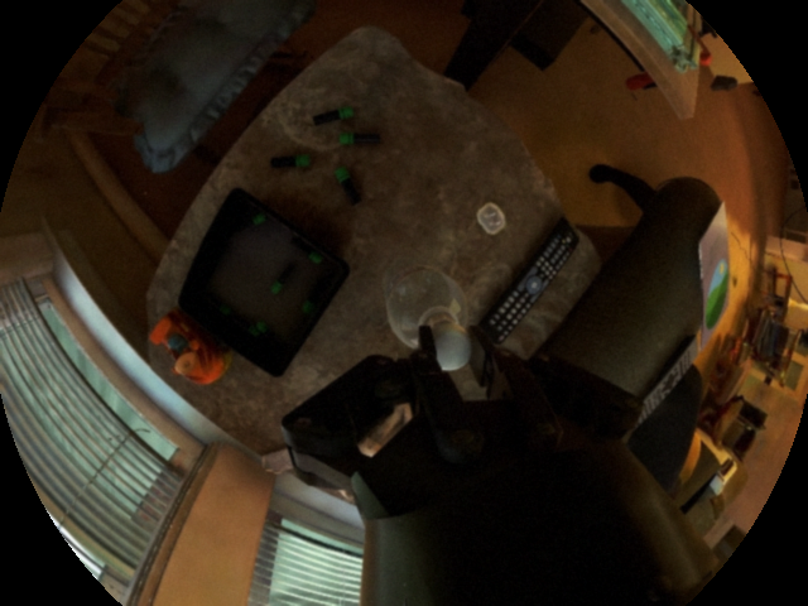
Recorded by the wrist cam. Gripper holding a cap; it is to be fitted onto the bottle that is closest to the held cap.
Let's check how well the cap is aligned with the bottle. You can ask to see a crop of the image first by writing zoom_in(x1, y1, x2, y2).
zoom_in(390, 290, 520, 420)
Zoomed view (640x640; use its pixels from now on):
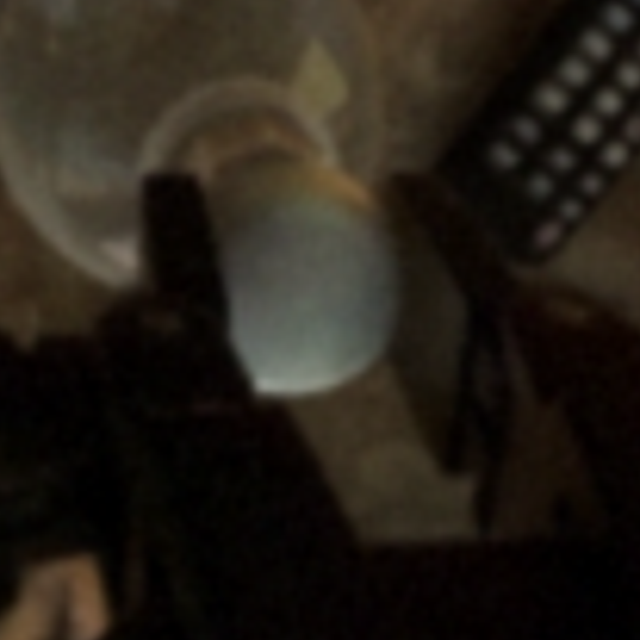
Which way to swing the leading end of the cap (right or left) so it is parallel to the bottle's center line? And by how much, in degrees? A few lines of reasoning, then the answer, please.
Leading end at (286,265)
10 mm back along its center line: (299,295)
If it were straight, that would be at (308,297)
The difference has a component of 8.2 px left
At about 8.22 px/mm, that's 8.2 / 8.22 = 1.0 mm
Its tail end leans asin(1.0 / 10) = 6° that way, so its leading end points right
=> left, 6°
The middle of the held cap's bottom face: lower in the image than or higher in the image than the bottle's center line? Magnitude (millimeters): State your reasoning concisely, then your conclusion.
Leading end at (286,265), bottle at (263,212)
Gap along the axis ≈ 9.4 mm
Pushed straight on, it lands at (267,237)
Its miss has a component of 24.9 px down in the image
Scale that way ≈ 7.21 px/mm
Offset = 24.9 / 7.21 = 3.5 mm
=> lower, 3.5 mm
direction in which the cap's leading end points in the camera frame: [-0.01, -0.22, 0.98]
